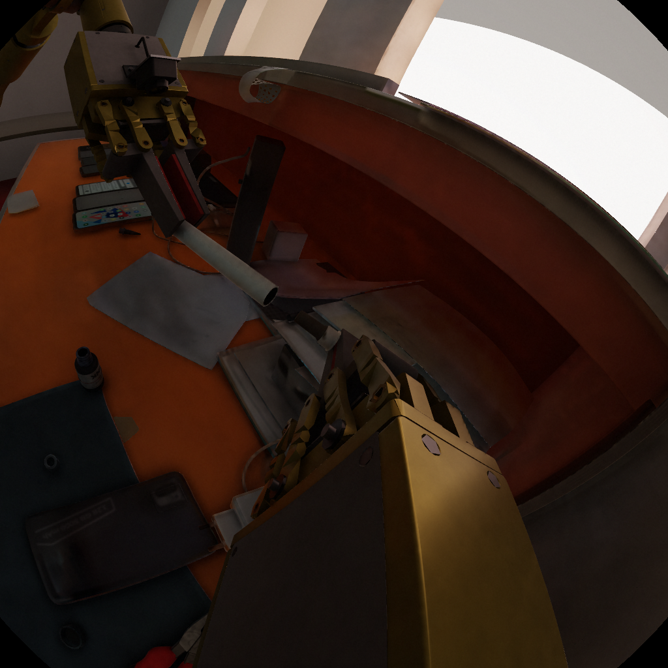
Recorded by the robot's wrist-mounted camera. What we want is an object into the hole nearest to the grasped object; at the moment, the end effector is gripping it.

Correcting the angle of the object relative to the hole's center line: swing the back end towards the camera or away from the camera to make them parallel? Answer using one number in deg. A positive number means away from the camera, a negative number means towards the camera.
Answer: -19
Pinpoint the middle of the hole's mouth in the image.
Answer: (270, 296)
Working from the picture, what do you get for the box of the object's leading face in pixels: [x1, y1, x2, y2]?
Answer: [293, 309, 301, 320]
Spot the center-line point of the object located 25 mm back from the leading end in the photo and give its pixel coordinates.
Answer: (330, 339)
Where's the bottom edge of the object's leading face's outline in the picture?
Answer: (293, 320)
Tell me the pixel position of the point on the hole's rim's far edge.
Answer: (273, 298)
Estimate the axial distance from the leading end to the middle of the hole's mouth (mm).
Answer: 19.7 mm
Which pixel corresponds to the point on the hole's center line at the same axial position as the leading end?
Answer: (296, 315)
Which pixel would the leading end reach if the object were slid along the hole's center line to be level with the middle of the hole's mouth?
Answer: (272, 297)
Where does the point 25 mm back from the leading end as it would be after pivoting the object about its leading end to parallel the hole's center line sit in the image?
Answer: (331, 339)
